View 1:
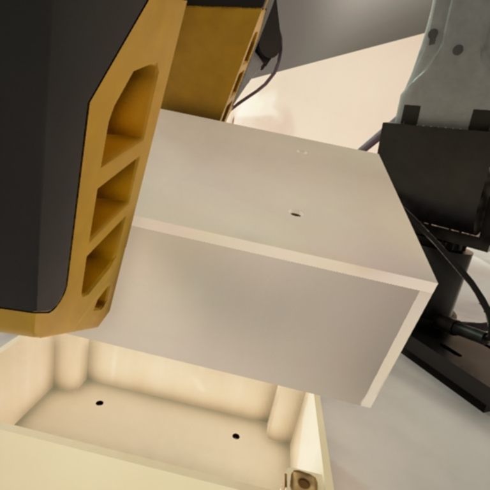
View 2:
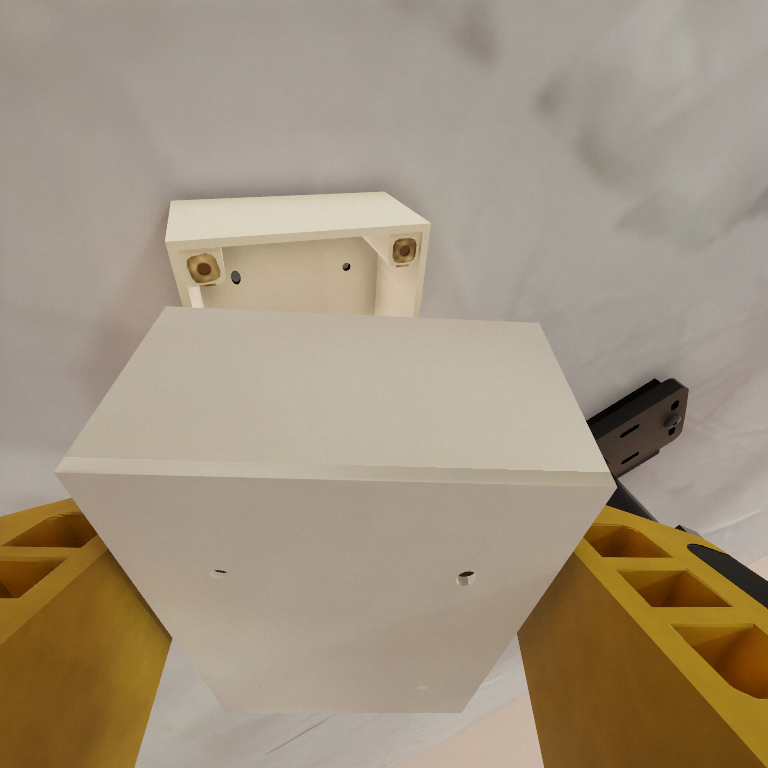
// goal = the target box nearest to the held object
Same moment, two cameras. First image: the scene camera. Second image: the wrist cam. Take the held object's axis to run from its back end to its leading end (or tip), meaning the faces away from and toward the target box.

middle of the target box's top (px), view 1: (161, 377)
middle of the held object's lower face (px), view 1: (178, 263)
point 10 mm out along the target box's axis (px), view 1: (165, 351)
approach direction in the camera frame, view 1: [-0.18, 0.95, 0.25]
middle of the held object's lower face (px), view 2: (353, 494)
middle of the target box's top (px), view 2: (319, 395)
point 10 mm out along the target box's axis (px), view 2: (326, 415)
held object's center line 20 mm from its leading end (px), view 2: (349, 568)
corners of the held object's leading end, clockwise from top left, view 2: (165, 306), (539, 322), (446, 588), (253, 586)
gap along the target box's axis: 41 mm
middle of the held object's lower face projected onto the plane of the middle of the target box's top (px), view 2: (316, 396)
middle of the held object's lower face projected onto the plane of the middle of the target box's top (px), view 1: (161, 379)
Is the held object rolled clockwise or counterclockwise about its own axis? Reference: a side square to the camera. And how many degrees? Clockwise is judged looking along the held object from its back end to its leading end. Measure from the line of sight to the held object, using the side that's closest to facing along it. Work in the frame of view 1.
16° clockwise
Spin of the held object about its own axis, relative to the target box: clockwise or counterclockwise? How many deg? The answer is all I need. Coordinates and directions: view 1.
0°
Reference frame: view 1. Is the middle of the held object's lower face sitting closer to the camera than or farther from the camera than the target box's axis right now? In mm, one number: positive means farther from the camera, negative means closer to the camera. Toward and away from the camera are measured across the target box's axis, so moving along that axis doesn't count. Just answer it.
-1
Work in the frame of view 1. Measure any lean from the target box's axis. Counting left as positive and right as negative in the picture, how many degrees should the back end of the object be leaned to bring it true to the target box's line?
-4°
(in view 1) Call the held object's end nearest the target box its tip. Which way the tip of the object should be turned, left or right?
It should be turned to the left.
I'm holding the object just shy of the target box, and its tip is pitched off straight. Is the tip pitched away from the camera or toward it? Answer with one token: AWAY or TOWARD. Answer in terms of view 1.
AWAY
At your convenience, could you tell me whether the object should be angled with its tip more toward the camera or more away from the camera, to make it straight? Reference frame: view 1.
Toward
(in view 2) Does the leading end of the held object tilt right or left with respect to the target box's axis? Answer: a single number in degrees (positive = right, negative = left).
19
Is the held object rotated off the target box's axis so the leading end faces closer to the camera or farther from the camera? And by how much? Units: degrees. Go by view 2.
4° farther
